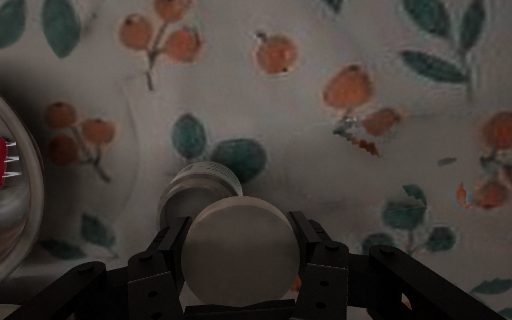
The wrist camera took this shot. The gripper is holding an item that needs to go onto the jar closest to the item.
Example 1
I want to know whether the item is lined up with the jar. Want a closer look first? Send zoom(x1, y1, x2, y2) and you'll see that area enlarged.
zoom(100, 70, 350, 320)
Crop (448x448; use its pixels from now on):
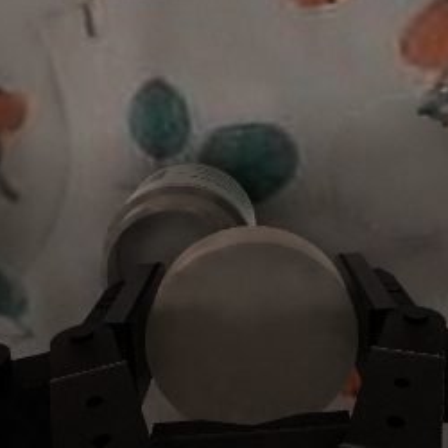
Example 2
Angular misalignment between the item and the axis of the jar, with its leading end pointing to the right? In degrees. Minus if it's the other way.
0
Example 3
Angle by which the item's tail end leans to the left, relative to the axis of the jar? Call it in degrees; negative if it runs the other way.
0
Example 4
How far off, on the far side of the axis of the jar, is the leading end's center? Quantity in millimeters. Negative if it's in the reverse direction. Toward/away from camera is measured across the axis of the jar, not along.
1
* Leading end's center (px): [252, 319]
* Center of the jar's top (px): [174, 274]
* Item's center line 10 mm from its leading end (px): [252, 339]
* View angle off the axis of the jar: 24°
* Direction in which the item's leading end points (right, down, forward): [-0.05, -0.20, 0.98]
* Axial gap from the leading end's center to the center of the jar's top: 19 mm
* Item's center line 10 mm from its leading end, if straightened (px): [252, 339]
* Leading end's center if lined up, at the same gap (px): [164, 305]
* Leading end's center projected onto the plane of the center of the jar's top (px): [252, 287]
